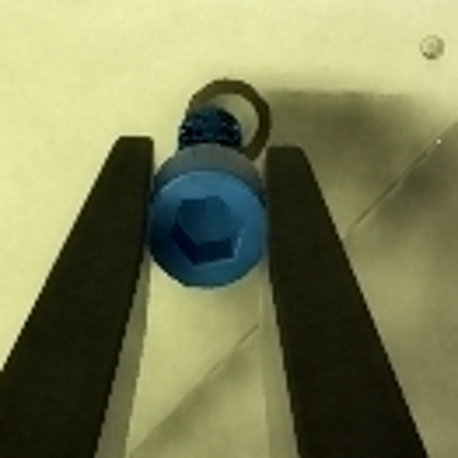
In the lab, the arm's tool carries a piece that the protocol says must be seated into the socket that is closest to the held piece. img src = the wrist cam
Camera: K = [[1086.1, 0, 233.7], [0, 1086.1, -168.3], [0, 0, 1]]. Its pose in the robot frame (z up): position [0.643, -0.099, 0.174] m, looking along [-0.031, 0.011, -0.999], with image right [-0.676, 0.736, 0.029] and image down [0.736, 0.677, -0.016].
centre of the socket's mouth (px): (227,123)
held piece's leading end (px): (210,136)
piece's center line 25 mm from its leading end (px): (207,217)
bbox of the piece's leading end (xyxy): [178, 104, 242, 167]
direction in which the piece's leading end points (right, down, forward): [-0.01, -0.07, 1.00]
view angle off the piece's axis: 19°
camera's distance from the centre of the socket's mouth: 16.4 cm
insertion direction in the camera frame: [-0.03, 0.02, 1.00]
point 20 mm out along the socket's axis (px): (231,163)
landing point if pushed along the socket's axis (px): (209,104)
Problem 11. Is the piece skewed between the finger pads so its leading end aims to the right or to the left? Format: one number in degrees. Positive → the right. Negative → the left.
0
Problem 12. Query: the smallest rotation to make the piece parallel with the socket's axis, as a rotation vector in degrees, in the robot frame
[2, -4, 0]
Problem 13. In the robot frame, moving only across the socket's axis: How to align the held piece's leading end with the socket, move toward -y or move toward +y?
+y
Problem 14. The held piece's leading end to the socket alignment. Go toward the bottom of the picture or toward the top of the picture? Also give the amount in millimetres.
down, 2.8 mm
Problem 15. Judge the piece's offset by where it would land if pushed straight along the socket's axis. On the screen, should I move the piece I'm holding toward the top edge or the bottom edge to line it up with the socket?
bottom
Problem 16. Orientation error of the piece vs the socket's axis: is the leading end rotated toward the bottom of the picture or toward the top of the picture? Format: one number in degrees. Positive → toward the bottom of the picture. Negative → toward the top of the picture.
-5
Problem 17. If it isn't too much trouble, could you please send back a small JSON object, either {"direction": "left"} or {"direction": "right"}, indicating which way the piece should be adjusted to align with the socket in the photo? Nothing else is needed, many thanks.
{"direction": "right"}
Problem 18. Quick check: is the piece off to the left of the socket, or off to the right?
It's off to the left.
